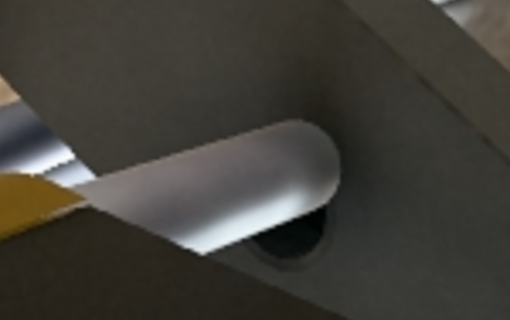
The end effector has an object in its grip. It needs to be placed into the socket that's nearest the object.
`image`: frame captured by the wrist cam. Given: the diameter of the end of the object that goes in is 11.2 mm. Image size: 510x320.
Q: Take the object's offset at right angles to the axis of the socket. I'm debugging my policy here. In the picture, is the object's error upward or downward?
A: Upward
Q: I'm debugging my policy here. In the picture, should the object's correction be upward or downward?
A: Downward
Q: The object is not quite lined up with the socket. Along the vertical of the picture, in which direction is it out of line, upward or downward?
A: Upward
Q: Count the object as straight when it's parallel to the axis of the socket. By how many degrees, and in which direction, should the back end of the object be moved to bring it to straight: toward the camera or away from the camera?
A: 9.5°, away from the camera
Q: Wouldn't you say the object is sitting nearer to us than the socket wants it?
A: Yes
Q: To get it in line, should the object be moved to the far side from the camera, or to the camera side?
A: To the far side from the camera, 5.8 mm.
